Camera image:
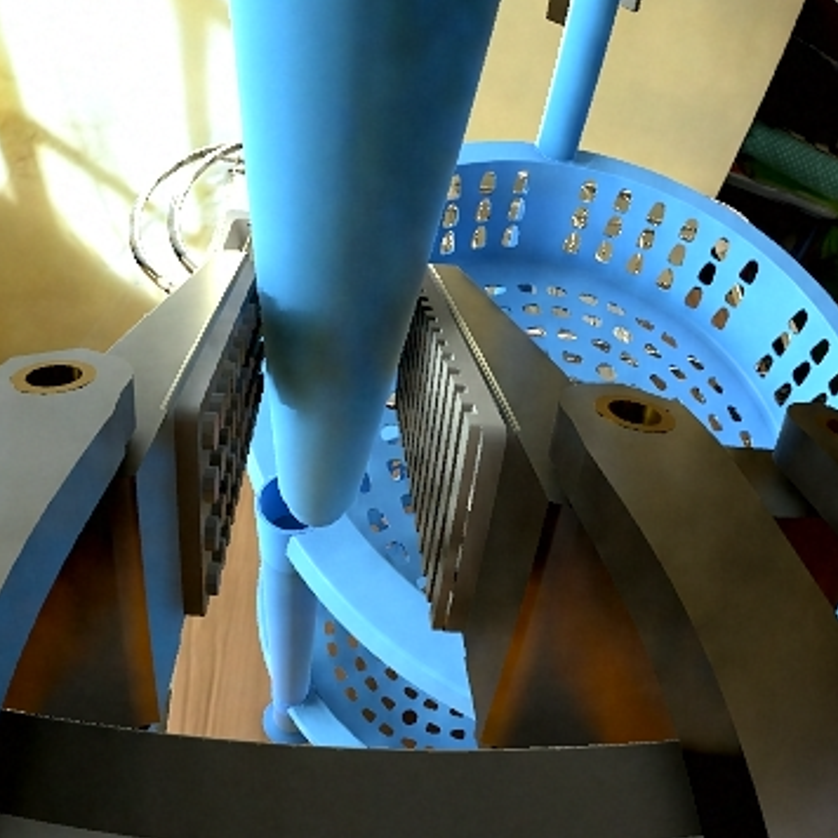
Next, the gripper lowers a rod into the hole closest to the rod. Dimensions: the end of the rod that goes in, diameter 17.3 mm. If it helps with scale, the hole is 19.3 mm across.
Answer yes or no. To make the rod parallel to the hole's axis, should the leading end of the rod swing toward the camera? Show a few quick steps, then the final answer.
If it were straight, the rod would be seen about 29° from end-on
It's seen about 15° from end-on
Its upper end leans 29 - 15 = 14° toward the camera, so its leading end points away from the camera
Answer: yes
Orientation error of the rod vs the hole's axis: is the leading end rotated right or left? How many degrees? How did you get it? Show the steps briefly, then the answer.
Leading end at (317, 498)
50 mm back along its center line: (323, 440)
If it were straight, that would be at (325, 388)
The difference has a component of 0.6 px left
At about 4.55 px/mm, that's 0.6 / 4.55 = 0.1 mm
Its upper end leans asin(0.1 / 50) = 0° that way
Answer: 0°
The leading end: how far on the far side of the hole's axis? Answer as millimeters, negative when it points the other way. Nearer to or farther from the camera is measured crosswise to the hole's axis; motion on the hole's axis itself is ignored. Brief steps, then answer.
Leading end at (317, 498), hole at (292, 501)
Gap along the axis ≈ 14.3 mm
Pushed straight in, it lands at (316, 521)
Its miss has a component of 19.0 px toward the camera
Scale that way ≈ 2.92 px/mm
Offset = 19.0 / 2.92 = 6.5 mm
Answer: -6.5
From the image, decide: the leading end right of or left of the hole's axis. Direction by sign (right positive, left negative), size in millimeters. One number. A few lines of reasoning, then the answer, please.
Leading end at (317, 498), hole at (292, 501)
Gap along the axis ≈ 14.3 mm
Pushed straight in, it lands at (316, 521)
Its miss has a component of 24.3 px right
Scale that way ≈ 3.32 px/mm
Offset = 24.3 / 3.32 = 7.3 mm
Answer: 7.3
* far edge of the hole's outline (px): (293, 474)
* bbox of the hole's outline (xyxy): [260, 474, 324, 530]
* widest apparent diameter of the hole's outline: 64 px
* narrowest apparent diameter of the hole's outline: 56 px
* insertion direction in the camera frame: [-0.01, 0.56, 0.83]
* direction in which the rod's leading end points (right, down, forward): [0.00, 0.33, 0.94]
